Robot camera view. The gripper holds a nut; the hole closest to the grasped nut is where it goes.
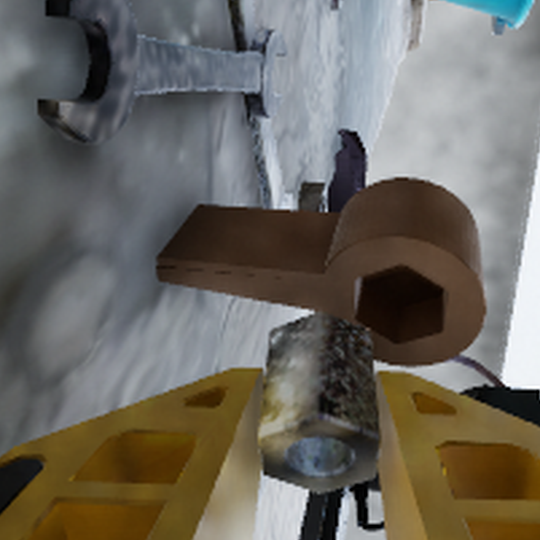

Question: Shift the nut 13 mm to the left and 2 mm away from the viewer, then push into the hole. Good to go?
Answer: No. That move goes the wrong way. Tilt the nut's tail end 11 degrees to the left and 5 degrees toward the viewer, pivoting on its leading end. Shift the nut 13 mm to the right and 2 mm away from the viewer. Then push it straight in.
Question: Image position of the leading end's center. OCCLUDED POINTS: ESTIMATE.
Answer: x=320, y=350
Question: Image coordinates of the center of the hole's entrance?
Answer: x=399, y=305
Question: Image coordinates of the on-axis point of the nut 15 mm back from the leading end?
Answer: x=319, y=433
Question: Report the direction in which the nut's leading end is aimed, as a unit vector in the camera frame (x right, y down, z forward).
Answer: [0.03, -0.51, 0.86]
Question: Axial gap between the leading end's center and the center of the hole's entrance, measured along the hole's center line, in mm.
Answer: 19 mm
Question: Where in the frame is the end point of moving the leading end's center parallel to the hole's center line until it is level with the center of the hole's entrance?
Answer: x=337, y=282
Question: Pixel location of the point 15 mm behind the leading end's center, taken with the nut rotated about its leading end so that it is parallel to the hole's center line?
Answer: x=301, y=424
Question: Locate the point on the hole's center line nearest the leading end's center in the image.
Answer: x=392, y=378
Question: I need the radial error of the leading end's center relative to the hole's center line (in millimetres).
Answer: 13 mm
